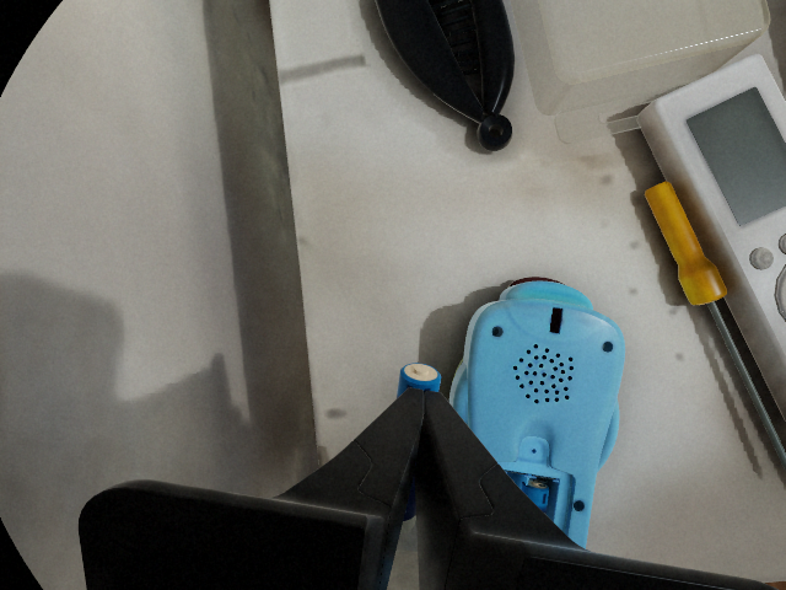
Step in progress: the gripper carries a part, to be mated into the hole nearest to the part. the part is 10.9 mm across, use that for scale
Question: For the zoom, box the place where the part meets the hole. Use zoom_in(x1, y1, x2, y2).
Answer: zoom_in(330, 450, 460, 580)
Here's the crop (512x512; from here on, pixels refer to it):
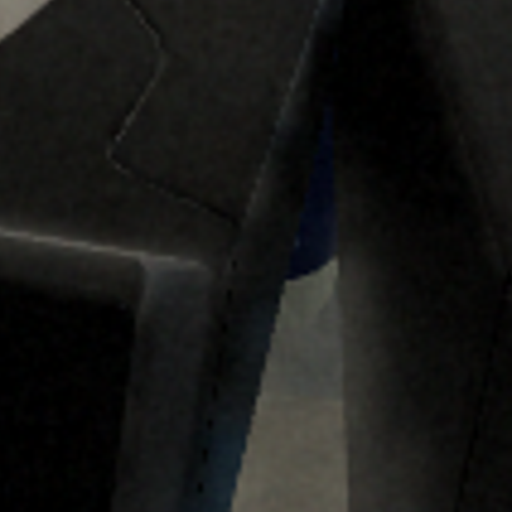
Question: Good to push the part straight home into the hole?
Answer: No. Tilt the part's back end 9° closer to the camera, pivoting on its leading end. Move the part 1.6 mm farther from the camera. Then slide it straight in.
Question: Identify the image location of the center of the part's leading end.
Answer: [268, 228]
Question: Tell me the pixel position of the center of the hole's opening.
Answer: [259, 257]
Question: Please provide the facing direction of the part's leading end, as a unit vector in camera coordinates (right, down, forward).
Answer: [-0.12, 0.93, 0.33]
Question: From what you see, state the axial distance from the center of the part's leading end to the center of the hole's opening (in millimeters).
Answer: 5.6
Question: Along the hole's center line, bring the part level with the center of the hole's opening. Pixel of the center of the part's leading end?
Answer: [259, 276]
